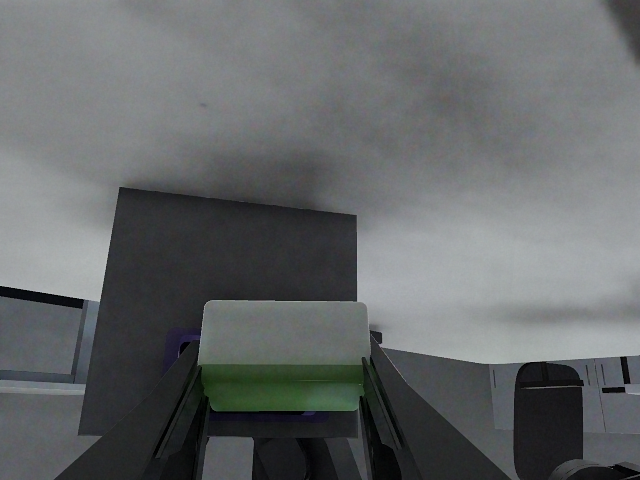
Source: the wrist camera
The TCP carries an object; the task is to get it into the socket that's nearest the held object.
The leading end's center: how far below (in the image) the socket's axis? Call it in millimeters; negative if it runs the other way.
0.5
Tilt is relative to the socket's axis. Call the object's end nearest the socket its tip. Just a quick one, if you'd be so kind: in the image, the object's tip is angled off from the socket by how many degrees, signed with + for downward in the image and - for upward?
+13°
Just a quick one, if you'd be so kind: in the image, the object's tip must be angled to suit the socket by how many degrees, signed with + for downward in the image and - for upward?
-13°
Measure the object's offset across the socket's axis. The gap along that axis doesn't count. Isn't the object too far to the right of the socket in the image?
Yes
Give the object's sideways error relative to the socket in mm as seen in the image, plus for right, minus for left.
+12.5 mm
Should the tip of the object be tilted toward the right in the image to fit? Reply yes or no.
no
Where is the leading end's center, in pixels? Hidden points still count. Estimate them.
(286, 375)
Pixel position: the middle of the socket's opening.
(249, 375)
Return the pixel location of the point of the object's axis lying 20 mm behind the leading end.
(286, 357)
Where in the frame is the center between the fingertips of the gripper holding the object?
(285, 355)
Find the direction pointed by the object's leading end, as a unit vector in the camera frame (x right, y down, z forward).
[-0.06, 0.54, 0.84]
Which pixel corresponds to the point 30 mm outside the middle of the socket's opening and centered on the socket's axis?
(260, 368)
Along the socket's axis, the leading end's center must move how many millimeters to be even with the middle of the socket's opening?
Unclear from nearly end-on: probably 4 to 25 mm. A side view would help.
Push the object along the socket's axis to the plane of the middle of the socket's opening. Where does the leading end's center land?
(281, 377)
